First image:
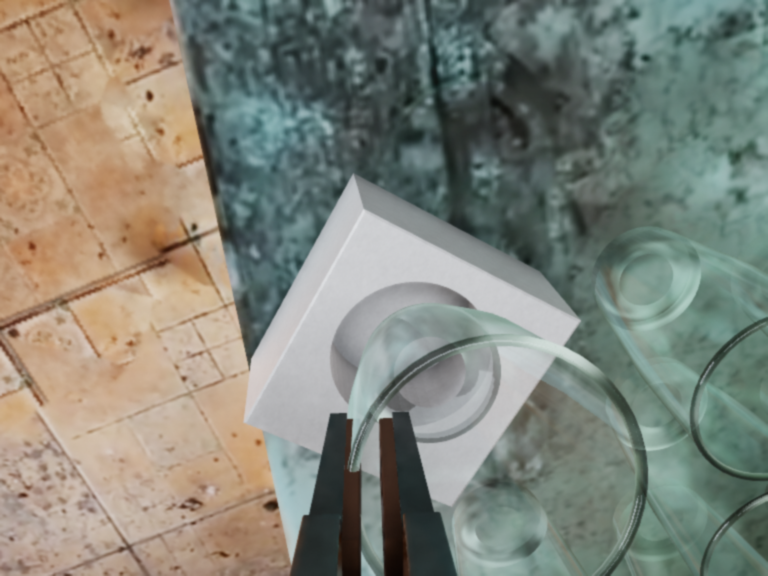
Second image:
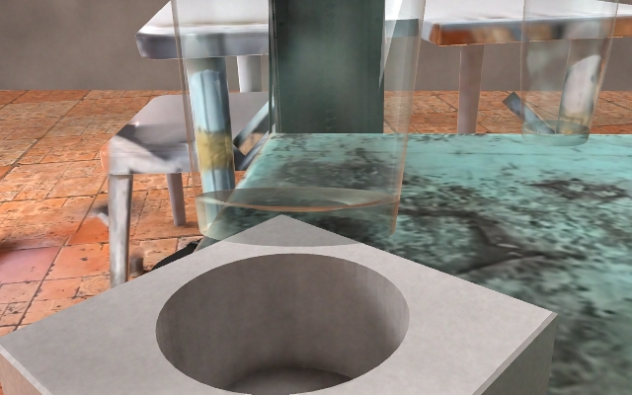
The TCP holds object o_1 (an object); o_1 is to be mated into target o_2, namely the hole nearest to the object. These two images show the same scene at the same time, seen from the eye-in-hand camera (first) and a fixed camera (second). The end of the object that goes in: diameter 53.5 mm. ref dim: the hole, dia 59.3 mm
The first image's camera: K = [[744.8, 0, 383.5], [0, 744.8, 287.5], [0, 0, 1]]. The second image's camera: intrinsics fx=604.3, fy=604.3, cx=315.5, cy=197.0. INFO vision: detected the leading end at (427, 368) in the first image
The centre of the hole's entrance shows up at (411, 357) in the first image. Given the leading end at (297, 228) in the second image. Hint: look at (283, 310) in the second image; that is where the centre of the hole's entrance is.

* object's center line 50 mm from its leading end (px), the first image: (453, 409)
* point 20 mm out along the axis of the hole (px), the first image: (419, 384)
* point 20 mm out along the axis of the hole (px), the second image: (279, 234)
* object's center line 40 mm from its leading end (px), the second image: (299, 54)
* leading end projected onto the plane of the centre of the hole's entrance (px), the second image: (300, 299)
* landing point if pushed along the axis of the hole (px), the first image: (419, 343)
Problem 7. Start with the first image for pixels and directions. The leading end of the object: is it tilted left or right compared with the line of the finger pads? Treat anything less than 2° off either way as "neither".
left
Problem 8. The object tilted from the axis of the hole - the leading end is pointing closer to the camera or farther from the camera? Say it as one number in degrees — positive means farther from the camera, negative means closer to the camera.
15
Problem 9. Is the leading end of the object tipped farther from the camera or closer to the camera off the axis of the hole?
farther
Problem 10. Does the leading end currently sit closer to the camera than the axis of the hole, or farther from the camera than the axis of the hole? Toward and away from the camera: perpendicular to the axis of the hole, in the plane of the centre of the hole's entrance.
closer
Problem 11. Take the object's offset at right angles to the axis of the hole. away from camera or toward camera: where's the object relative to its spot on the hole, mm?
toward camera, 4.5 mm
